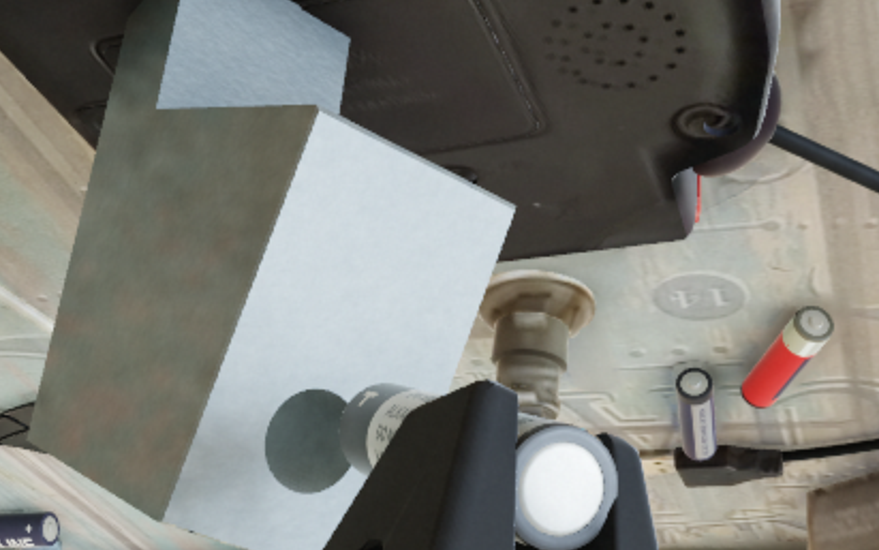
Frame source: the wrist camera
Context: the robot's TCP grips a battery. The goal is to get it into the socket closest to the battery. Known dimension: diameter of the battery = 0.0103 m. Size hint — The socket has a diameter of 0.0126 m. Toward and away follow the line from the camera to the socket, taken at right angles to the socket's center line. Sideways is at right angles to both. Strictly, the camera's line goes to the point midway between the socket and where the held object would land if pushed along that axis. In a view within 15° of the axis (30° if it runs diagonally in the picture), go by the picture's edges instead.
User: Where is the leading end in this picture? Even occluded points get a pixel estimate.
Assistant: (379, 429)

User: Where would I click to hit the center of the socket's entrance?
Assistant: (312, 441)

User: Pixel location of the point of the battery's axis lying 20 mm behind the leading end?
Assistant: (448, 451)

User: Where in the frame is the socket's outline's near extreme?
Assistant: (268, 425)

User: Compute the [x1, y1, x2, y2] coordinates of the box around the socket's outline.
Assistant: [264, 388, 358, 493]

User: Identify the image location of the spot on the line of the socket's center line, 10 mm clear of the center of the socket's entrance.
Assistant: (354, 458)

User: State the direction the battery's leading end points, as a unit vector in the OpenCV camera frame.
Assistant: [-0.28, -0.03, 0.96]

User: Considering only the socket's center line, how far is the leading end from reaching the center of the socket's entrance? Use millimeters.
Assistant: 16 mm

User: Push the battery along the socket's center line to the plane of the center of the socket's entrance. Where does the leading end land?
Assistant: (308, 404)

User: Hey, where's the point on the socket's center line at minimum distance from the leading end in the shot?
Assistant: (383, 469)

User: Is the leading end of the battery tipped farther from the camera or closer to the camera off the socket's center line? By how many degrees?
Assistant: 12.7 deg farther

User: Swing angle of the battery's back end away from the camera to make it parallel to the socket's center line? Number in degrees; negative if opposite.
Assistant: +12.7

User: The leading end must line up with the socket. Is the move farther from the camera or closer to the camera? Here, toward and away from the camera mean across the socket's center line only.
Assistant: farther

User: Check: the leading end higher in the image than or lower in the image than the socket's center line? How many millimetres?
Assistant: 4 mm higher

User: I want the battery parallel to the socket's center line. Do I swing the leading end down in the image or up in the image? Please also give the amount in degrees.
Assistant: 0.2 deg up
